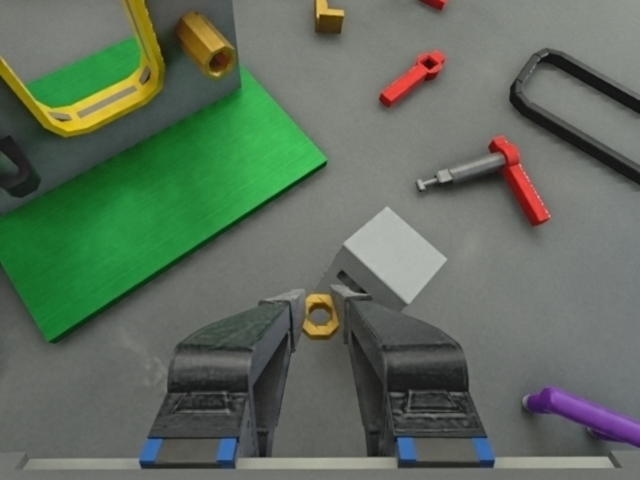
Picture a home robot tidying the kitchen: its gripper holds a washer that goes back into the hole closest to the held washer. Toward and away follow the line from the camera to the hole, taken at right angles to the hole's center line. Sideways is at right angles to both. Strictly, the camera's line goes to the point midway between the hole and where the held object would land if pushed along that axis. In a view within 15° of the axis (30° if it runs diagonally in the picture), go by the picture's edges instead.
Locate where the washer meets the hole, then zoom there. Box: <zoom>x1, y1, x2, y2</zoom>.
<zoom>260, 210, 400, 350</zoom>
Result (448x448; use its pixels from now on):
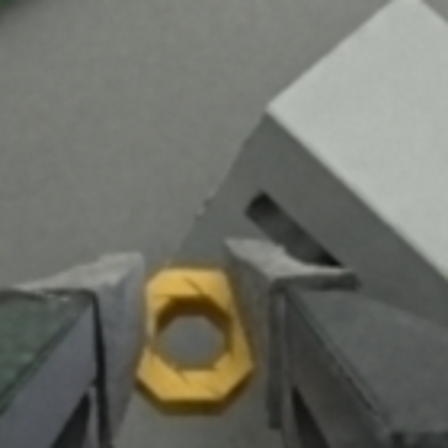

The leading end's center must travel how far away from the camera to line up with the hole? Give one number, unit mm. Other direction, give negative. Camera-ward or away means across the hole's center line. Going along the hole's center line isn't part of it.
3.2

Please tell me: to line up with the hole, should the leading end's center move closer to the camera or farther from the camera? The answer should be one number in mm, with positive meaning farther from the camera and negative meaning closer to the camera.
3.2

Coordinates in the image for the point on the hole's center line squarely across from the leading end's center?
[235, 310]

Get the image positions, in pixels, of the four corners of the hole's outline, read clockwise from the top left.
[259, 186], [362, 284], [341, 307], [242, 212]

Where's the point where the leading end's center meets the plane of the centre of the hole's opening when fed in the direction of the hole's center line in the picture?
[304, 232]

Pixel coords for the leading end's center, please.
[238, 296]

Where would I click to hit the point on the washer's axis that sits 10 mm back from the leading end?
[185, 346]

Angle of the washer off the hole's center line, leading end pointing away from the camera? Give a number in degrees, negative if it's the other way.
-13

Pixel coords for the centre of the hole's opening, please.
[300, 247]

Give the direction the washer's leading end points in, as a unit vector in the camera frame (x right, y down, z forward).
[0.70, -0.60, 0.39]

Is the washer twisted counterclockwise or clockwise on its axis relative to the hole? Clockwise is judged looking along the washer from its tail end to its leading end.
counterclockwise

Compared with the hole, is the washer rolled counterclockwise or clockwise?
counterclockwise

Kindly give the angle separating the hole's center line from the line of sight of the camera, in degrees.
54
